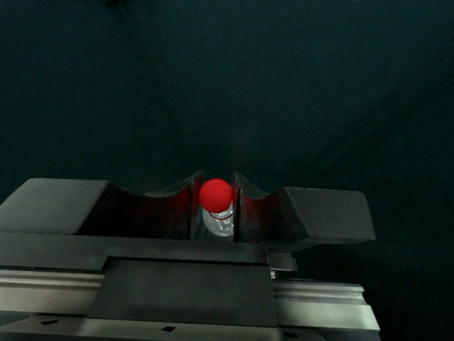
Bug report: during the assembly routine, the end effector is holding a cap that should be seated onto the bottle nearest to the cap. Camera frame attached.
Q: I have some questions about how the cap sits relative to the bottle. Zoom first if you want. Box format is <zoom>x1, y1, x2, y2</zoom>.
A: <zoom>170, 150, 270, 250</zoom>
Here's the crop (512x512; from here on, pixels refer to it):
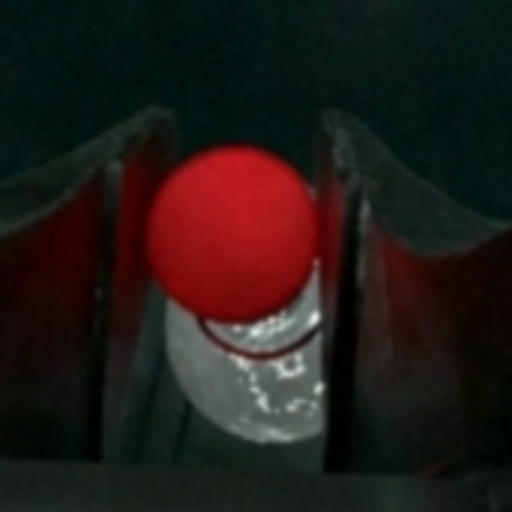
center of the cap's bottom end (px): [238, 240]
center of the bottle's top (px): [257, 269]
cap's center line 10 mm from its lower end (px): [234, 234]
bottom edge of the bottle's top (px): [255, 336]
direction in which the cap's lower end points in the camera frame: [0.01, 0.31, 0.95]
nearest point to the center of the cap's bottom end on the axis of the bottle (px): [256, 266]
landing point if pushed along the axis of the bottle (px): [240, 244]
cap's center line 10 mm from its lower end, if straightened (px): [233, 227]
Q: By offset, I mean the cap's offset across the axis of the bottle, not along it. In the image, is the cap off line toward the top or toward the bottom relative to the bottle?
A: Toward the top
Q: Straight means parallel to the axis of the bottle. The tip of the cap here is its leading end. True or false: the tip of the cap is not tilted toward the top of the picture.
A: False
